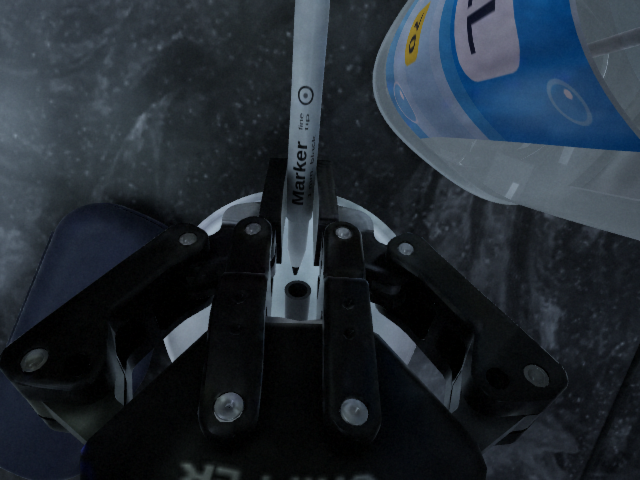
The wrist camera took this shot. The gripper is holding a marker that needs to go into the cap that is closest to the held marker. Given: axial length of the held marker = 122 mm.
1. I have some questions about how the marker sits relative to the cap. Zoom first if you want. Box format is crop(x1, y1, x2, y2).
crop(260, 220, 360, 320)
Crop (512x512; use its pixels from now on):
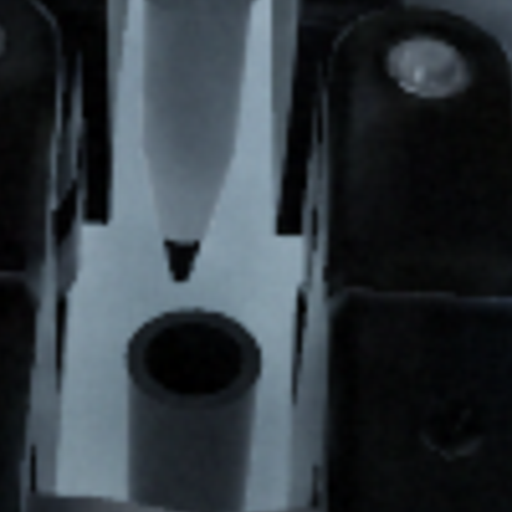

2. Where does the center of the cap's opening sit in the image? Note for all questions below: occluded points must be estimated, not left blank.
(193,358)

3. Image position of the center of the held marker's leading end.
(179,280)

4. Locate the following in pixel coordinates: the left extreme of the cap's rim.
(143,356)

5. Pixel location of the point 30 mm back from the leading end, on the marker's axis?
(196,22)

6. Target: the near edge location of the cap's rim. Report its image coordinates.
(192,396)

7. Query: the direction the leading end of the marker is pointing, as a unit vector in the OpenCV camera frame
[-0.08, 0.75, 0.65]

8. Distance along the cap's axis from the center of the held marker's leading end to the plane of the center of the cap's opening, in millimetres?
12.0 mm

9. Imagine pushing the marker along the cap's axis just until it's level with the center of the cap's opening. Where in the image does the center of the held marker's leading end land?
(176,370)

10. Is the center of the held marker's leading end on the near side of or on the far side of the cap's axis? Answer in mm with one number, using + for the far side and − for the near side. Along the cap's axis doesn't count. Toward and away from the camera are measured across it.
-1.6

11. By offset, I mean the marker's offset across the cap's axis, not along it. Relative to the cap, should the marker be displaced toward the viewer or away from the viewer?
Away from the viewer

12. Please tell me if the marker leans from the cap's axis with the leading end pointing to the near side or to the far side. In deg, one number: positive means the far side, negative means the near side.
0

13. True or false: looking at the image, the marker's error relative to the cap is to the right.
False
